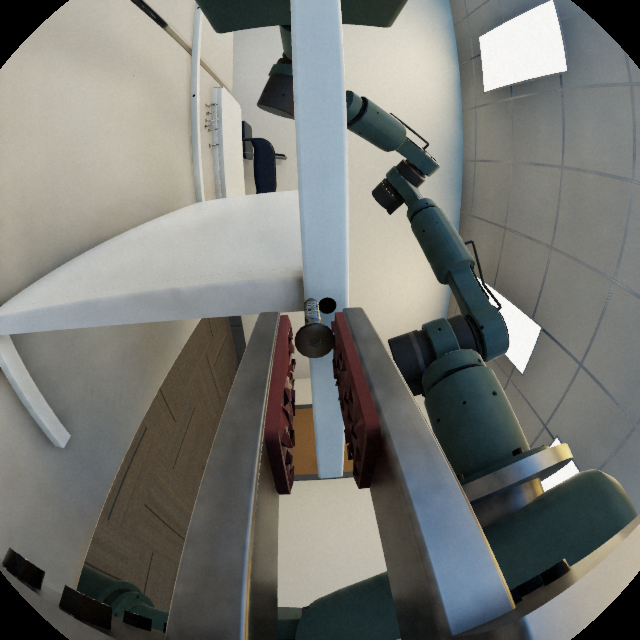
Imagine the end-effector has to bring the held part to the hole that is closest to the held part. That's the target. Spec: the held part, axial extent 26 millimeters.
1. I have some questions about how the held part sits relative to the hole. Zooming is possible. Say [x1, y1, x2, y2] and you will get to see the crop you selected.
[250, 270, 350, 370]
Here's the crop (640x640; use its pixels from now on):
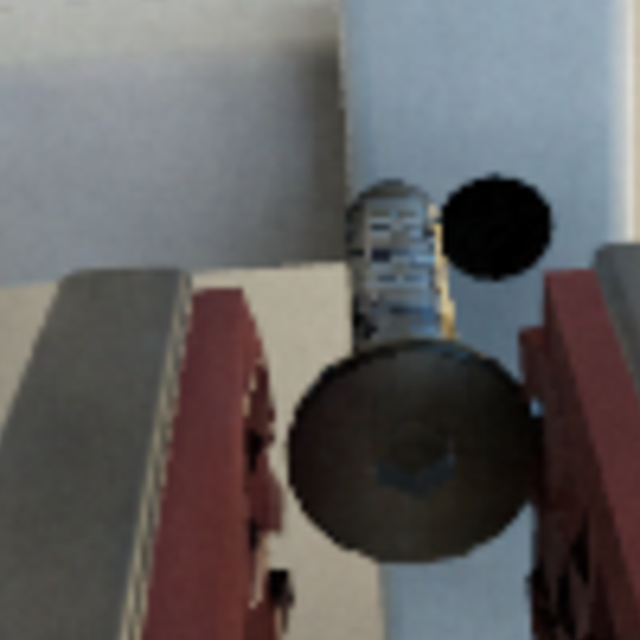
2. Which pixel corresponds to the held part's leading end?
[391, 218]
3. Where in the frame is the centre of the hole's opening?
[494, 228]
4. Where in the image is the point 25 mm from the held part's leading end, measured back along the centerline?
[413, 450]
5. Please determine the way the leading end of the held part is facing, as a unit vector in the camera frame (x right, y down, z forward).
[-0.06, -0.42, 0.90]
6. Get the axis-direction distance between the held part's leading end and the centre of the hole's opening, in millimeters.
1.6 mm
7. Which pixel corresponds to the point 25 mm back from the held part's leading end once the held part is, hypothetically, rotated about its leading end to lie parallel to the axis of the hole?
[408, 495]
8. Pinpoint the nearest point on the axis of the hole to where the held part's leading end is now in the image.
[497, 242]
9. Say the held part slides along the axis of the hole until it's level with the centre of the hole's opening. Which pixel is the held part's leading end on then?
[390, 205]
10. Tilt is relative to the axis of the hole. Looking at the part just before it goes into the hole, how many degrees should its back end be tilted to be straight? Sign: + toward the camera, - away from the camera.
-5°
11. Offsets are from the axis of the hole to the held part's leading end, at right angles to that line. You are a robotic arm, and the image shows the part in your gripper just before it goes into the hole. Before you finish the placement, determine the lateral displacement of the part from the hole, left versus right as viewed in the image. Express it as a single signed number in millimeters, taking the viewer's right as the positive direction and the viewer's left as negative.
-5.4 mm
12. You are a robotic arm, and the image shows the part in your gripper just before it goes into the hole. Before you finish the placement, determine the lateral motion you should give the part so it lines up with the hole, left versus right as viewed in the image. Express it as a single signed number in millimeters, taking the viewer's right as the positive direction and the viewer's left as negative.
+5.4 mm
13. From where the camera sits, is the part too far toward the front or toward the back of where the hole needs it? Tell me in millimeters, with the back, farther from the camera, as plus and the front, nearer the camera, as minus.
-2.2 mm
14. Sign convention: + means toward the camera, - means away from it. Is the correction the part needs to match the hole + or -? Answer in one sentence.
The correction is -.
